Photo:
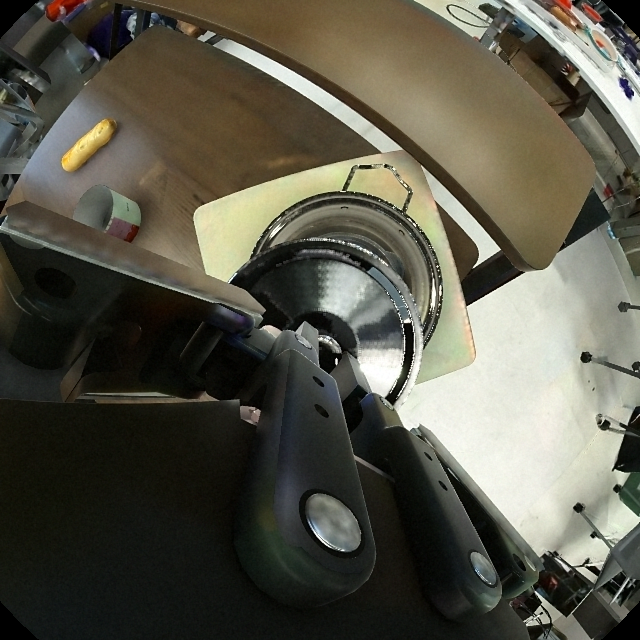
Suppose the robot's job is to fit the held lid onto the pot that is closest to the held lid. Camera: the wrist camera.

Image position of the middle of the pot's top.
(346, 289)

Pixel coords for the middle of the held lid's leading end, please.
(317, 350)

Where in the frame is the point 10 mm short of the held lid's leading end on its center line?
(319, 356)

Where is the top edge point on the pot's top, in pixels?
(345, 190)

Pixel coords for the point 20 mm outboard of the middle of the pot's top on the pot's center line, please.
(350, 287)

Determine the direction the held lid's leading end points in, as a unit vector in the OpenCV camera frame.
[-0.09, -0.12, 0.99]

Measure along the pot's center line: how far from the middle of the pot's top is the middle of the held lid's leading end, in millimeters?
Hard to tell when looking along the axis: roughly 8 to 23 mm. A look from the side would settle it.

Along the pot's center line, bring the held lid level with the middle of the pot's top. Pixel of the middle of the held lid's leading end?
(317, 346)

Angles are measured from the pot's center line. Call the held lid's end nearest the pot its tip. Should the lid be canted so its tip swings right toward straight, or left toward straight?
Right

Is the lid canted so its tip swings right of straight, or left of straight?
Left

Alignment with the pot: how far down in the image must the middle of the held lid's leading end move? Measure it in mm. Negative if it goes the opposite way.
-27.7

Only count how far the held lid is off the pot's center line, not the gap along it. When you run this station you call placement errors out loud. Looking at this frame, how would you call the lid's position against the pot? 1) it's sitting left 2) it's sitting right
1
